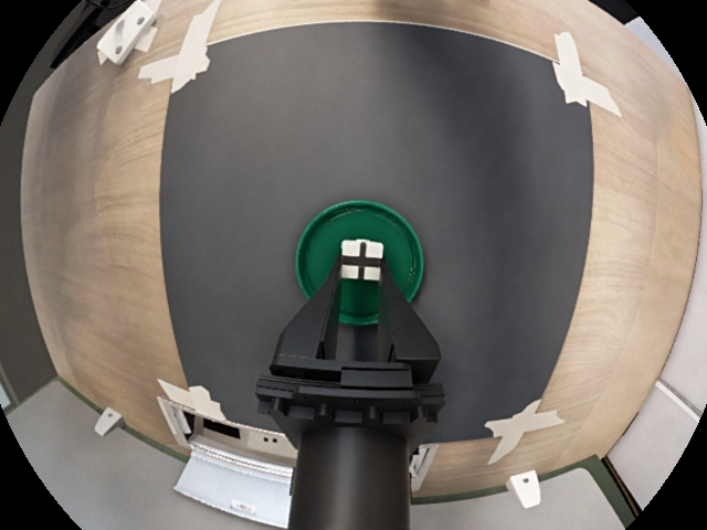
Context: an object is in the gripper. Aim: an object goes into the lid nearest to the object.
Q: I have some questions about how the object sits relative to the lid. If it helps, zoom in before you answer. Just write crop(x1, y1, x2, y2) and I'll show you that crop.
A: crop(250, 140, 480, 370)
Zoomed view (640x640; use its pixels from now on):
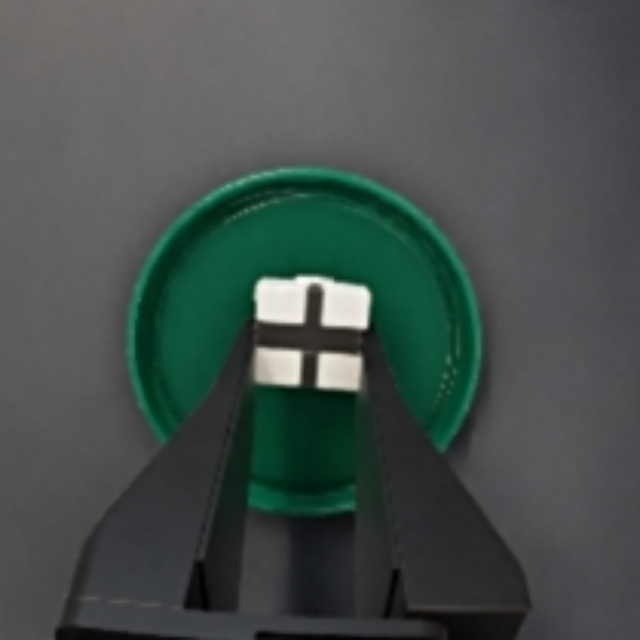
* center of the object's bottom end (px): (305, 327)
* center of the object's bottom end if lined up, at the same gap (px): (301, 359)
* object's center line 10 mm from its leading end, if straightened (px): (303, 335)
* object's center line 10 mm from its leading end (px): (304, 335)

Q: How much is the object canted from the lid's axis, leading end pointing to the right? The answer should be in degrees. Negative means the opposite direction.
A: -2
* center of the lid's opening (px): (302, 352)
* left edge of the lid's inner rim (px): (134, 349)
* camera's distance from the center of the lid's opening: 18.4 cm

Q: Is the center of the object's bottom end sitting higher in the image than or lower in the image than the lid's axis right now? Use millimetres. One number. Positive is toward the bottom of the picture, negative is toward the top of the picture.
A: -8
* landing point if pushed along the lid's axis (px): (306, 321)

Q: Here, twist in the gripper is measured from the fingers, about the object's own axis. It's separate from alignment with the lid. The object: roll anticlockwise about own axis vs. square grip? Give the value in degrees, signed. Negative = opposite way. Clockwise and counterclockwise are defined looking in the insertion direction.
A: -2
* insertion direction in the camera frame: [0.06, -0.22, 0.97]
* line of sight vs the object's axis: 11 degrees
